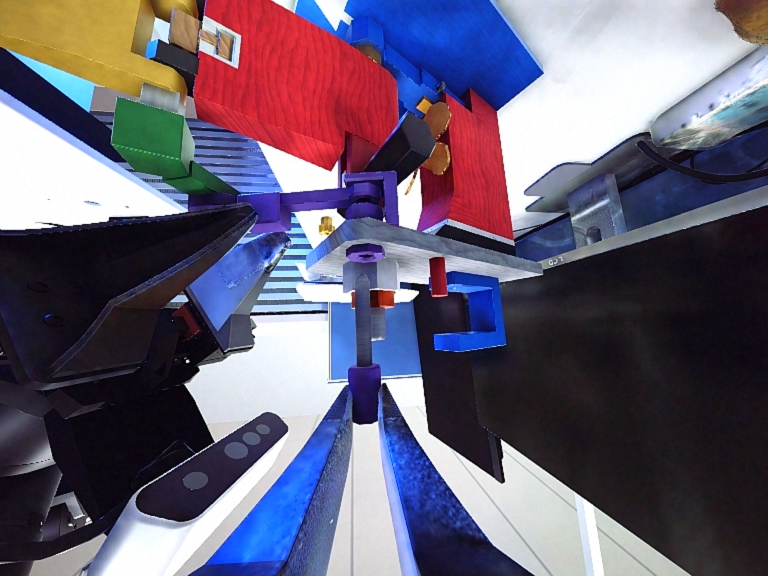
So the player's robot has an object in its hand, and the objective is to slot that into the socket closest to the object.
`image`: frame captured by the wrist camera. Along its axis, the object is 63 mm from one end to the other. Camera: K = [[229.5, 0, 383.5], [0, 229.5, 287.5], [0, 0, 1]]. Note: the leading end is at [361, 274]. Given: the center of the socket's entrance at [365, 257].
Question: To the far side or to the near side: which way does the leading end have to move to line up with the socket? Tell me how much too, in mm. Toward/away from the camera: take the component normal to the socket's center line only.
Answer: 4.6 mm to the far side
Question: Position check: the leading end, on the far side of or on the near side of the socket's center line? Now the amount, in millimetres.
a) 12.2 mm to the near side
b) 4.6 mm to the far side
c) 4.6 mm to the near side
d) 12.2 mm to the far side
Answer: c
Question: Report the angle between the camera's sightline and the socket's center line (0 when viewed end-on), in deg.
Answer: 73
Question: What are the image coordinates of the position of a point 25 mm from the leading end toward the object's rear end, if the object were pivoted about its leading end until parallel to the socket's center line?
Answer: [362, 328]
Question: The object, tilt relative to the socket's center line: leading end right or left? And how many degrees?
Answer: 1 degree left
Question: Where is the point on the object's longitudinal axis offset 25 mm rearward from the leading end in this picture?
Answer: [363, 328]
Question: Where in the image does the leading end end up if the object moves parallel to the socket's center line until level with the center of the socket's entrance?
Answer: [361, 254]
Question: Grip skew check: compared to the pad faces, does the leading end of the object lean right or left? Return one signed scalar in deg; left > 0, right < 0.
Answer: 0
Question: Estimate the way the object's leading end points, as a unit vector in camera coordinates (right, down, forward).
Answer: [-0.05, -0.99, 0.15]
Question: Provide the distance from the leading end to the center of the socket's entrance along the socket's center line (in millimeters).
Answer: 9.3
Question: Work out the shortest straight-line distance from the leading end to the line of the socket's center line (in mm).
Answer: 5.1
